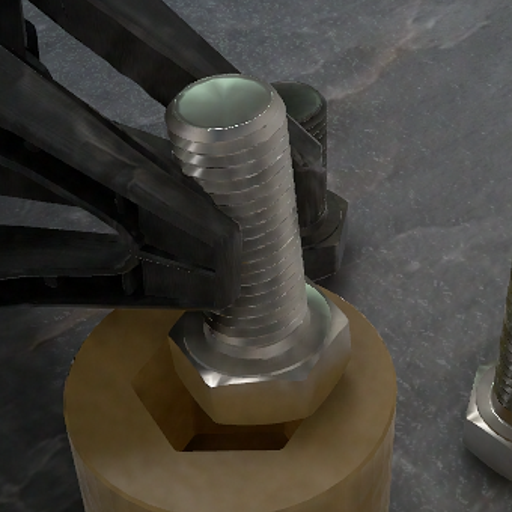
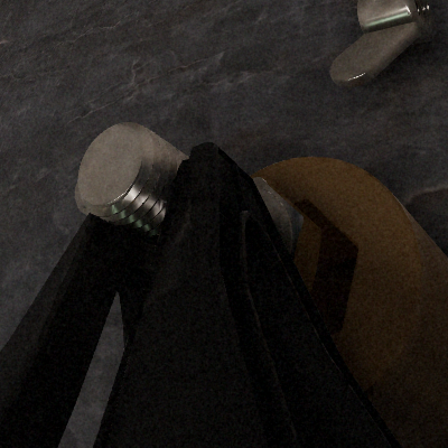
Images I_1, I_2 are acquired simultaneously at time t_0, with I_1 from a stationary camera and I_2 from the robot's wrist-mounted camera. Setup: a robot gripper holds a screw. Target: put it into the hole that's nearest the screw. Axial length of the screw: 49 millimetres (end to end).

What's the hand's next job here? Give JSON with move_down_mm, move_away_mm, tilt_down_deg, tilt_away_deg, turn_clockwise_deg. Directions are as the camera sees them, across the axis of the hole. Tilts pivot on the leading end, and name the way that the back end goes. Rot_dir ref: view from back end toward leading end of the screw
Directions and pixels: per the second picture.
{"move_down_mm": -0.5, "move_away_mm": -5.4, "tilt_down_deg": -4, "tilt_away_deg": 4, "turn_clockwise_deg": 0}
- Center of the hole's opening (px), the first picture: (230, 381)
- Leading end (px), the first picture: (264, 369)
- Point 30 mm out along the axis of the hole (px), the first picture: (219, 239)
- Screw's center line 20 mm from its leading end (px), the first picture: (249, 271)
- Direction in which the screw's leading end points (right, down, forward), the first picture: [0.09, 0.75, 0.66]
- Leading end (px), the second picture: (264, 256)
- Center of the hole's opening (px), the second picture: (287, 272)
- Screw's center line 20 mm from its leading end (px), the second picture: (211, 224)
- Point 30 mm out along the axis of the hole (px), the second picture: (204, 205)
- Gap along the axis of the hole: 1.3 mm
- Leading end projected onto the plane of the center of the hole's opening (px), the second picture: (268, 259)
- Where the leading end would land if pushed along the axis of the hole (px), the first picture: (264, 375)
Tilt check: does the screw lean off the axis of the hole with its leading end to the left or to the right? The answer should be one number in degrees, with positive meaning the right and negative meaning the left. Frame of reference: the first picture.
4
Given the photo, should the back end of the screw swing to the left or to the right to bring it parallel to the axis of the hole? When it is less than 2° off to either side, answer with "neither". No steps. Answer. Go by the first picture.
Right
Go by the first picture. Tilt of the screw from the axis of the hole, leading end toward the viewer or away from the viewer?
Toward
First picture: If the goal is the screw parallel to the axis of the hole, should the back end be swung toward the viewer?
Yes
